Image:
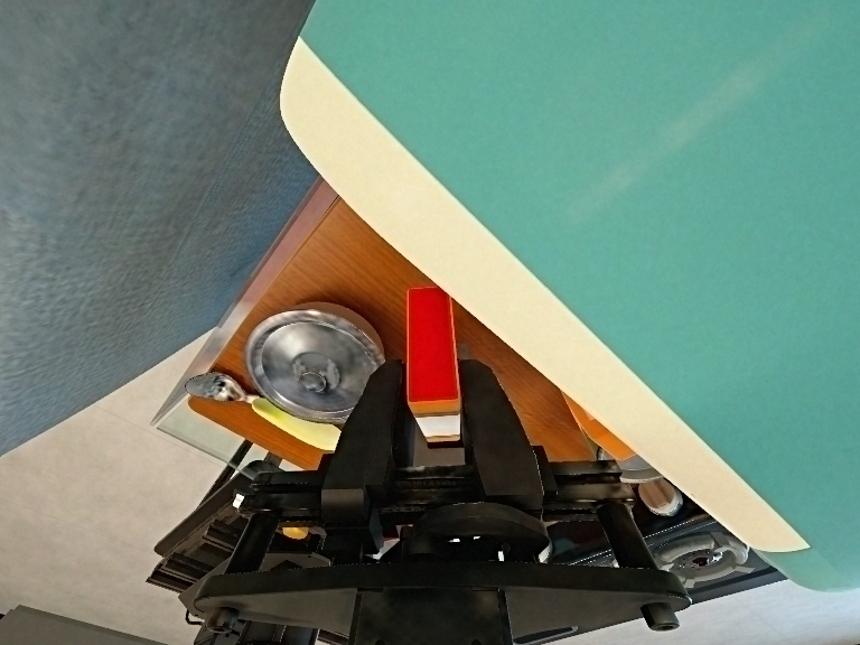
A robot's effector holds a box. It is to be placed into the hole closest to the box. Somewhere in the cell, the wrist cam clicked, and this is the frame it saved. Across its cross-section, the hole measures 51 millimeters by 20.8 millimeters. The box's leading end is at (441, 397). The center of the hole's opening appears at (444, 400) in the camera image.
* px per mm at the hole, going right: 1.7
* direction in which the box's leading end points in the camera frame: [0.08, 0.52, 0.85]
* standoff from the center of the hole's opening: 0.4 mm
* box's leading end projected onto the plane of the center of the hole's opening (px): (441, 397)
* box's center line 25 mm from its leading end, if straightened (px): (438, 383)
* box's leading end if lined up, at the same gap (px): (444, 399)
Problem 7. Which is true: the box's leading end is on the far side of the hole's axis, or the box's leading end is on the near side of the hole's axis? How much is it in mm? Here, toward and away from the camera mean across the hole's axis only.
1.7 mm to the far side
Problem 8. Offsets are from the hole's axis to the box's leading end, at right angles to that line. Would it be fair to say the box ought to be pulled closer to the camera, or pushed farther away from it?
pulled
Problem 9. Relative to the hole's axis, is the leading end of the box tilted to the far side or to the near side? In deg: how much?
1° to the near side
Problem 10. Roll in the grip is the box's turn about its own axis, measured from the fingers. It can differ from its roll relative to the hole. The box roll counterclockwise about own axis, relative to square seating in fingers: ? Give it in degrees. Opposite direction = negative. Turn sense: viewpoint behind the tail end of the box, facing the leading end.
1
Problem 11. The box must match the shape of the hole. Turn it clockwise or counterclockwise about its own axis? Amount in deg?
1° clockwise
